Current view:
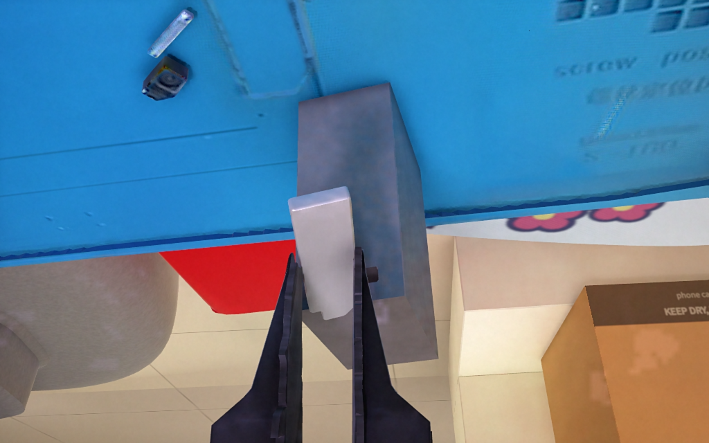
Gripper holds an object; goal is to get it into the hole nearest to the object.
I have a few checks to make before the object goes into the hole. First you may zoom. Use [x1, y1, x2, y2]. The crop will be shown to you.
[170, 190, 400, 420]
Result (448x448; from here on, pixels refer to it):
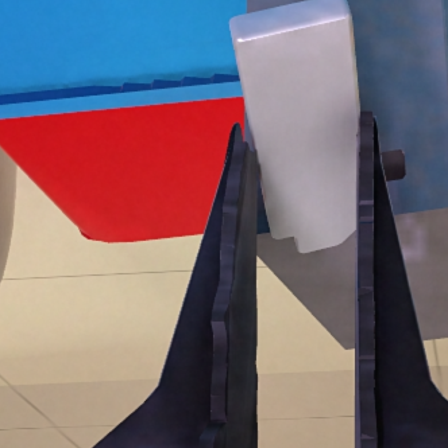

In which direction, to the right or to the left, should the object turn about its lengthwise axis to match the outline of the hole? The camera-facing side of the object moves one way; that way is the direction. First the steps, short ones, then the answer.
Across its leading end, its midline runs from (295, 244) to (349, 231)
Matched to the hole, that would run from (295, 239) to (350, 237)
So it's rolled about 14° to the right
Answer: left

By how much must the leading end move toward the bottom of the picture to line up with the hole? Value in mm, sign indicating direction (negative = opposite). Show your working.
Leading end at (322, 238), hole at (357, 170)
Gap along the axis ≈ 3.9 mm
Pushed straight in, it lands at (332, 250)
Its miss has a component of 77.4 px toward the bottom of the picture
Scale that way ≈ 7.81 px/mm
Offset = 77.4 / 7.81 = 9.9 mm
Answer: -9.9

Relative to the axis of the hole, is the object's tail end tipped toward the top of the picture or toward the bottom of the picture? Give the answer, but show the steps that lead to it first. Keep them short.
Leading end at (322, 238)
30 mm back along its center line: (299, 70)
If it were straight, that would be at (228, 119)
The difference has a component of 46.5 px toward the top of the picture
At about 9.22 px/mm, that's 46.5 / 9.22 = 5.0 mm
Its tail end leans asin(5.0 / 30) = 10° that way, so its leading end points toward the bottom of the picture
Answer: up

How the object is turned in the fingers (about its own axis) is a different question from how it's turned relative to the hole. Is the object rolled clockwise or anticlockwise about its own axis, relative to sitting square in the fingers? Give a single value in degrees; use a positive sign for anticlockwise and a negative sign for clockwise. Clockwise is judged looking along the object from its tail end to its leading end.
15

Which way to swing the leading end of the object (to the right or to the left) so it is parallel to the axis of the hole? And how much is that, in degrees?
right, 12°

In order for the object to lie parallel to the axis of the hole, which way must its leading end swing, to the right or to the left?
right
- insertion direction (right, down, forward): [0.27, 0.49, 0.83]
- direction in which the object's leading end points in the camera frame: [0.05, 0.64, 0.76]
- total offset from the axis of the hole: 10.3 mm
